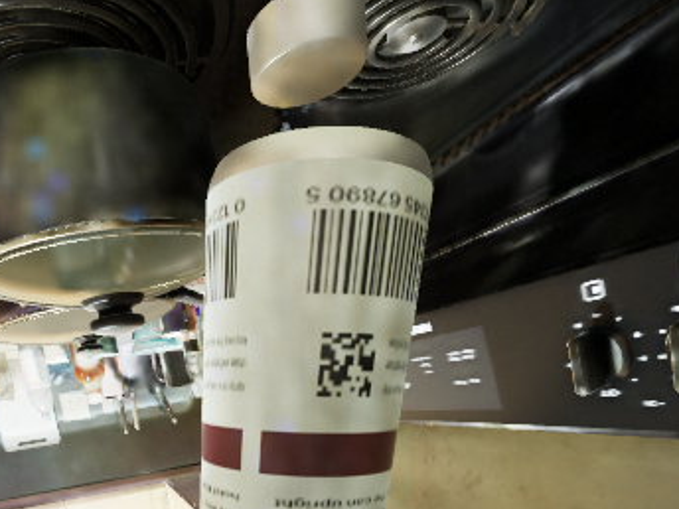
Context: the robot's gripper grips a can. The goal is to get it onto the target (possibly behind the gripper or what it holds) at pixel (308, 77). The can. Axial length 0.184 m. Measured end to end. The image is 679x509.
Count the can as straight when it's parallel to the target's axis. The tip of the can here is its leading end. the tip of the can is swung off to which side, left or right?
right
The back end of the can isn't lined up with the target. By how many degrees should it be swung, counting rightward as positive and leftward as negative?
+10.0°
